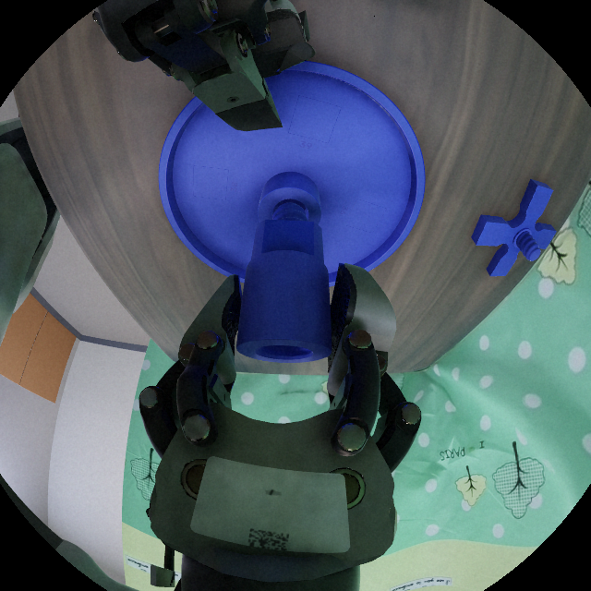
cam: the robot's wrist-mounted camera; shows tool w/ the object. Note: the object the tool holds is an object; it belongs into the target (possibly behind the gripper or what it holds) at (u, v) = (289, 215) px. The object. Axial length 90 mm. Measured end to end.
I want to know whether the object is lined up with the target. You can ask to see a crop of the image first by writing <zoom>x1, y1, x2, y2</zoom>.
<zoom>200, 170, 370, 340</zoom>
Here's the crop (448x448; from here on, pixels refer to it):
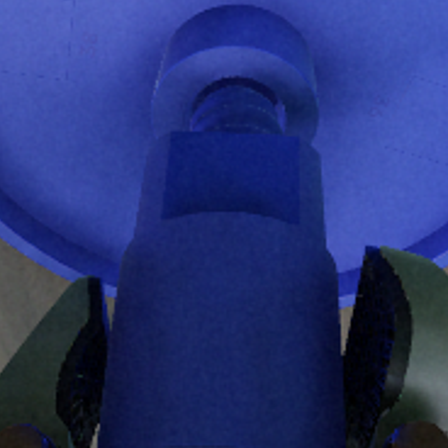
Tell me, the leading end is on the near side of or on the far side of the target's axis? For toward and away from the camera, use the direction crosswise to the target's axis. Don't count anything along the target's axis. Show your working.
Leading end at (236, 110), target at (234, 118)
Gap along the axis ≈ 5.2 mm
Pushed straight in, it lands at (237, 99)
Its miss has a component of 19.4 px to the near side
Scale that way ≈ 3.25 px/mm
Offset = 19.4 / 3.25 = 6.0 mm
=> Near side
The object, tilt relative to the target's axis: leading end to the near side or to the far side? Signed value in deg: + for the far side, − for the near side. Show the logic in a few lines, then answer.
If it were straight, the object would be seen about 33° from end-on
It's seen about 42° from end-on
Its rear end leans 42 - 33 = 9° to the far side, so its leading end points to the near side
=> -9
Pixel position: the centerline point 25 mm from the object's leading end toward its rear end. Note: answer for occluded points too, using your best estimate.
(232, 187)
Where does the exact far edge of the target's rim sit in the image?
(232, 158)
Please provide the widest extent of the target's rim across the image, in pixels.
101 px
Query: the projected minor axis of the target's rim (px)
81 px
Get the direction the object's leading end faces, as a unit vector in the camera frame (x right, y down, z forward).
[0.02, -0.88, 0.47]
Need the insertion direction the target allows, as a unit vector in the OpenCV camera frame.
[0.02, -0.80, 0.60]
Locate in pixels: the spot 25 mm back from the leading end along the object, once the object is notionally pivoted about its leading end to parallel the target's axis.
(232, 173)
